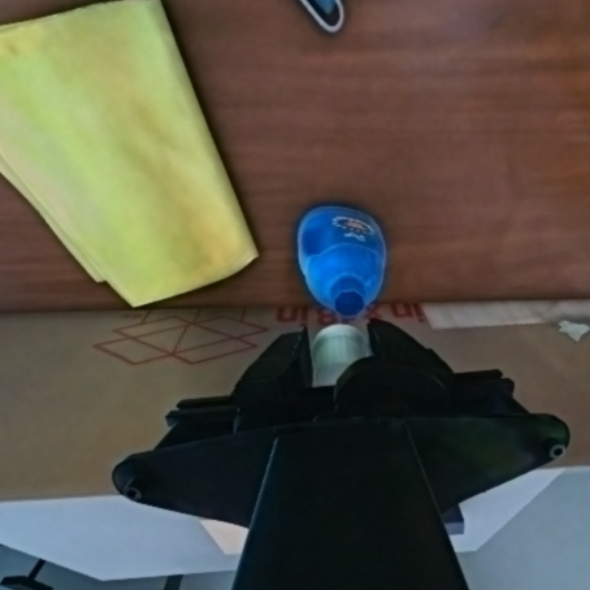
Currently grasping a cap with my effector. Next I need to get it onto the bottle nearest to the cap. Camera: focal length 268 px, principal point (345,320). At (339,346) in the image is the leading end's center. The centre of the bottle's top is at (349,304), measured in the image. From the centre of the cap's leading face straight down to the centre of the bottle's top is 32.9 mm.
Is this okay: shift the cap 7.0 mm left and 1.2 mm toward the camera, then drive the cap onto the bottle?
Not yet. That move goes the wrong way. Swing the cap's rear end 5° away from the camera, pivoting on its leading end. Shift the cap 7.0 mm right and 1.2 mm toward the camera. Then slide it straight on.
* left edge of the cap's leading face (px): (312,348)
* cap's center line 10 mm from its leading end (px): (340,359)
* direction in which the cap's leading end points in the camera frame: [-0.06, -0.53, 0.84]
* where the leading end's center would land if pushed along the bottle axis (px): (337,306)
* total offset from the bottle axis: 7.1 mm
